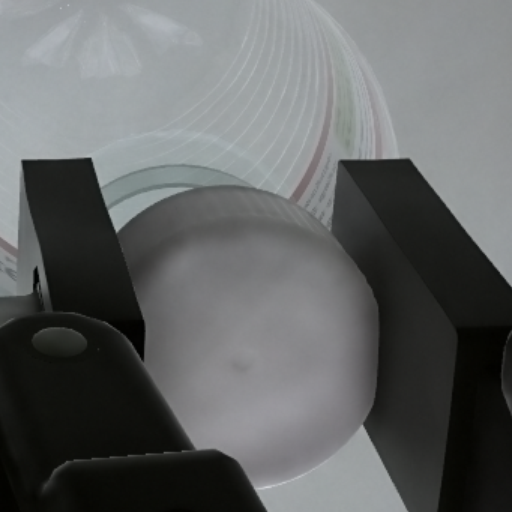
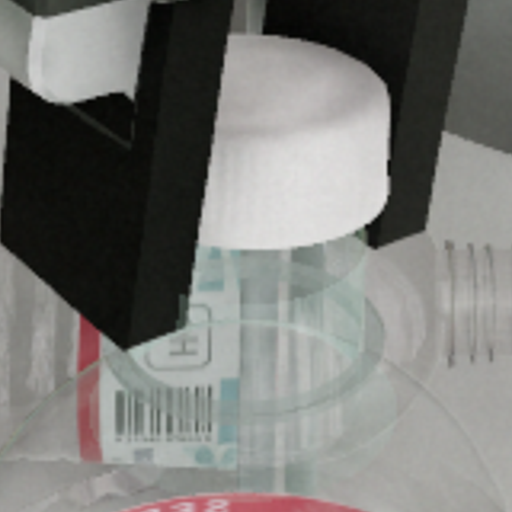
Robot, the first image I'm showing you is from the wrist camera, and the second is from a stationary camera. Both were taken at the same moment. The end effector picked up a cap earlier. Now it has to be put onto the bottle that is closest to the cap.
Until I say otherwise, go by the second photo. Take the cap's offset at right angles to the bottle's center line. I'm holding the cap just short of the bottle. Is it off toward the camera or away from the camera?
It's off away from the camera.
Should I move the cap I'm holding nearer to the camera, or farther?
I should move it nearer.
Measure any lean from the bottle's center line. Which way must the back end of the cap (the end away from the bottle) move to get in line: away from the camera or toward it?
Toward it
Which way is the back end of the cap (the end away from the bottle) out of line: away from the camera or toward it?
Away from the camera
